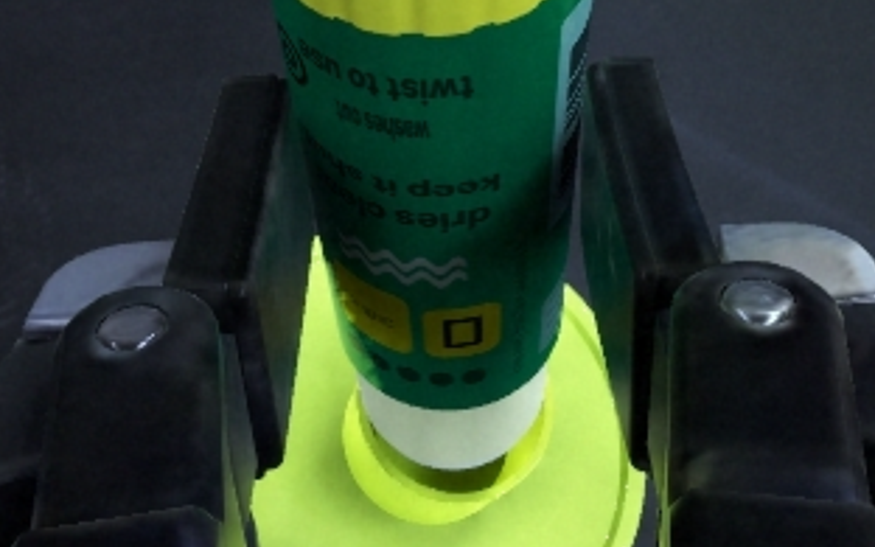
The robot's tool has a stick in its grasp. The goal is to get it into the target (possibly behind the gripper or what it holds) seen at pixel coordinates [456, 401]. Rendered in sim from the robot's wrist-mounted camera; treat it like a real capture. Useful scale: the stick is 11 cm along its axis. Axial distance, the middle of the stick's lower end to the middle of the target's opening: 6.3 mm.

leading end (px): [453, 393]
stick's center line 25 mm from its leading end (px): [448, 307]
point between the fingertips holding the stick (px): [441, 147]
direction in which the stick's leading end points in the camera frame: [0.05, 0.58, 0.81]
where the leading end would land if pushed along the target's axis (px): [446, 401]
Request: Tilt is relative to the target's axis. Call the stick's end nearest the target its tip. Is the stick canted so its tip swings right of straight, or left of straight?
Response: Right
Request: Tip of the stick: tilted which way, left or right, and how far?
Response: 10.0° to the right
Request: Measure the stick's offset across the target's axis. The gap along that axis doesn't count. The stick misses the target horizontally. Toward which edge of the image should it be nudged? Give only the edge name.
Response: right
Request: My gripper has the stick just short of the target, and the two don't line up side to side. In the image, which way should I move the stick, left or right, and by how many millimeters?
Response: Right, 1.5 mm
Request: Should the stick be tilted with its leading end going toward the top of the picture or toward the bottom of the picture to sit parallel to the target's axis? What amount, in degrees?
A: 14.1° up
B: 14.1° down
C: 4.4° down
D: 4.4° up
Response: A
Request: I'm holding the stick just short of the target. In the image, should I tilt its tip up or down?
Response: Up
